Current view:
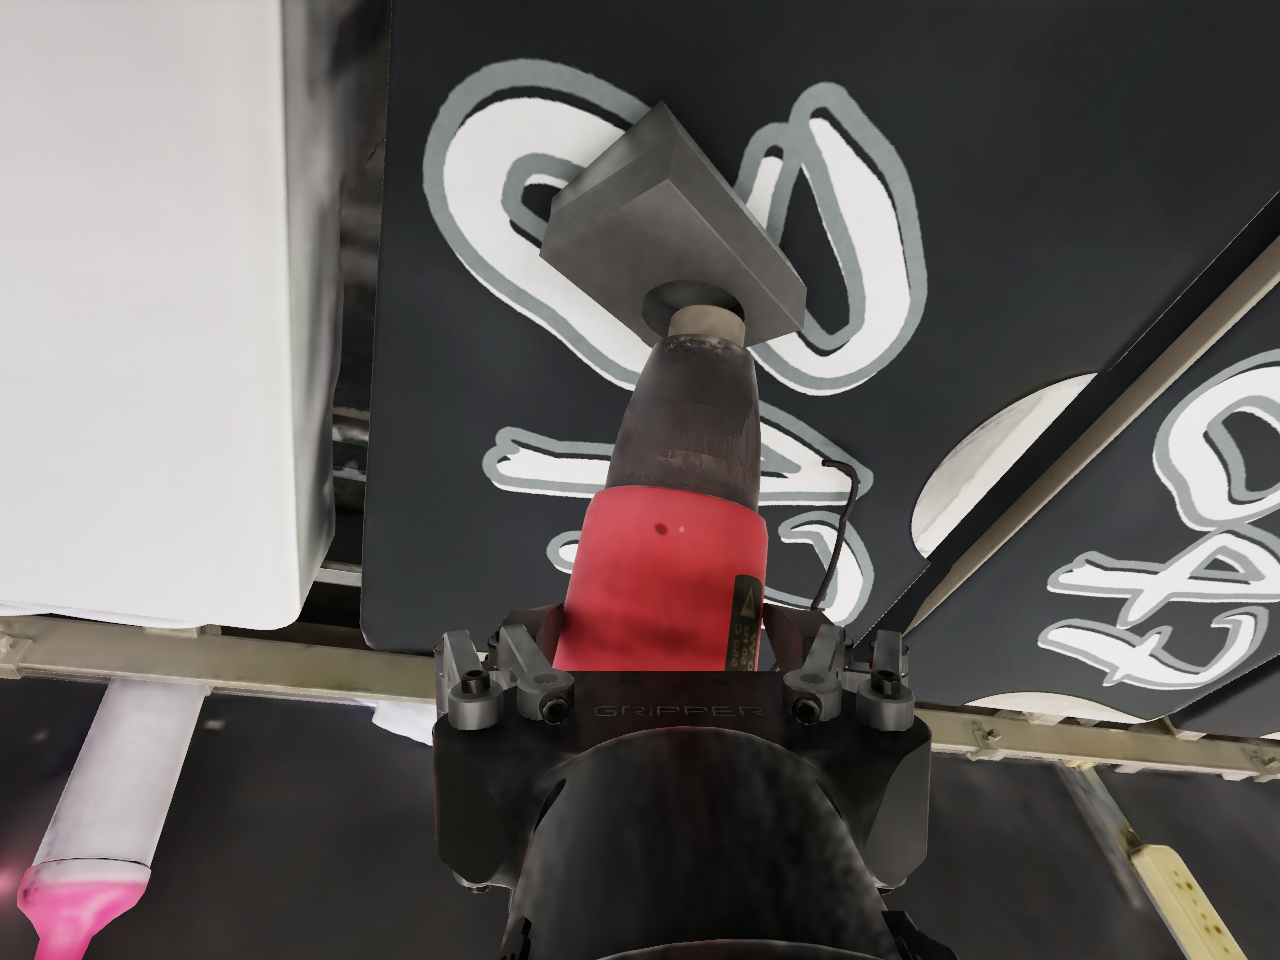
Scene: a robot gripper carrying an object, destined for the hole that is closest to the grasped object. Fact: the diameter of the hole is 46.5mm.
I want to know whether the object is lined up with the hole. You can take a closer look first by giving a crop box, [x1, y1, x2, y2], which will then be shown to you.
[440, 120, 1020, 700]
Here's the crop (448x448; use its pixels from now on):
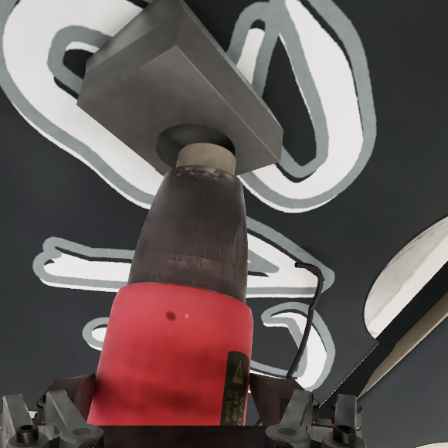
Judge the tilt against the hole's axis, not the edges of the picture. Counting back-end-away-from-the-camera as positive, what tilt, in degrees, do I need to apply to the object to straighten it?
-7 degrees
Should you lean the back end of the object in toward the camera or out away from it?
toward
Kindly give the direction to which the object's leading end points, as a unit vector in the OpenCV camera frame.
[0.17, -0.96, 0.24]
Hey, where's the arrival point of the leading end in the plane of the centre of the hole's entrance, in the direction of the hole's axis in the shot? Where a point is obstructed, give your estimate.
(209, 142)
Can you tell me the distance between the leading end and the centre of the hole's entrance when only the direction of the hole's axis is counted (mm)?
10.1
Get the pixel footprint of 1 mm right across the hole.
1.7
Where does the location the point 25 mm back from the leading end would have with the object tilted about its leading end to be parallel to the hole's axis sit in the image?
(201, 196)
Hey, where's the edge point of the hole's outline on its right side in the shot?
(234, 156)
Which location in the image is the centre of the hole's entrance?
(194, 151)
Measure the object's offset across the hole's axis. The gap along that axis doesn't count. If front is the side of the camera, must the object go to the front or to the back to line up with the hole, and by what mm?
To the back, 9.1 mm.
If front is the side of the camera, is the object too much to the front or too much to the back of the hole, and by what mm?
Too much to the front, 9.1 mm.
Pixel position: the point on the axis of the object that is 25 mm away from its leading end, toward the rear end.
(200, 199)
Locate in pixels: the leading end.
(207, 157)
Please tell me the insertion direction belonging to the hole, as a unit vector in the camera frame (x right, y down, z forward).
[0.17, -0.92, 0.37]
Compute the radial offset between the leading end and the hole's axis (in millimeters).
11.8
